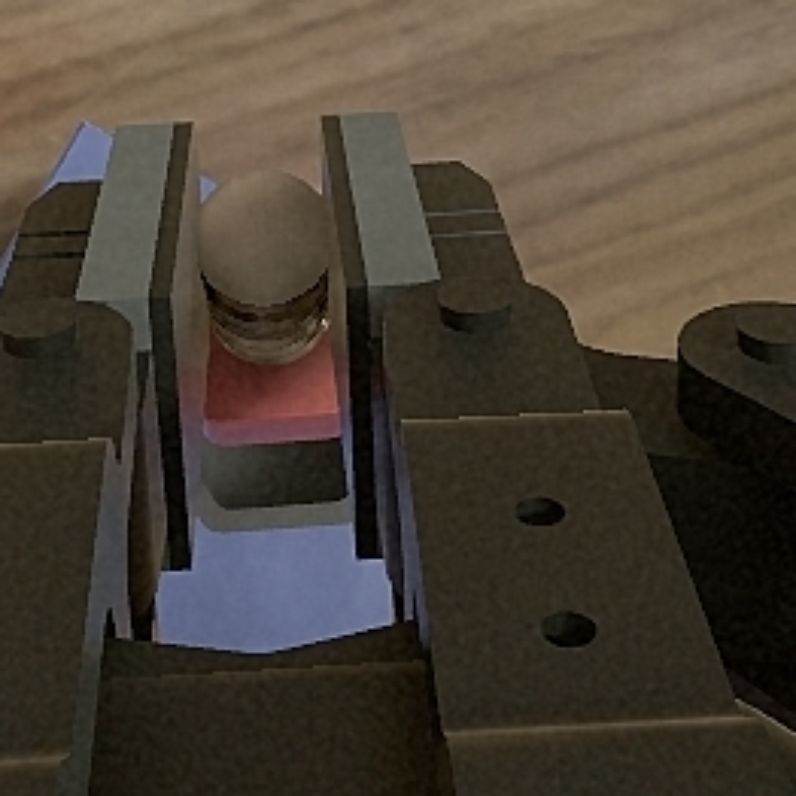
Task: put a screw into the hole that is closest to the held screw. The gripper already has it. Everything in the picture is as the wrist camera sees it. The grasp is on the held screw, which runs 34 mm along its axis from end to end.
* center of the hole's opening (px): [276, 400]
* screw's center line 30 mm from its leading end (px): [264, 245]
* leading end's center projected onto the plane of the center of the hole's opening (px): [277, 383]

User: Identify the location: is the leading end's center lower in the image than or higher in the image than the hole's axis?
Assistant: higher

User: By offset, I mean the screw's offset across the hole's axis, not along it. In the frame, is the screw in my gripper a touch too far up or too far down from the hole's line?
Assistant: up

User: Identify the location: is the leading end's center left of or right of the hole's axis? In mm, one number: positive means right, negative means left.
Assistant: 0.1
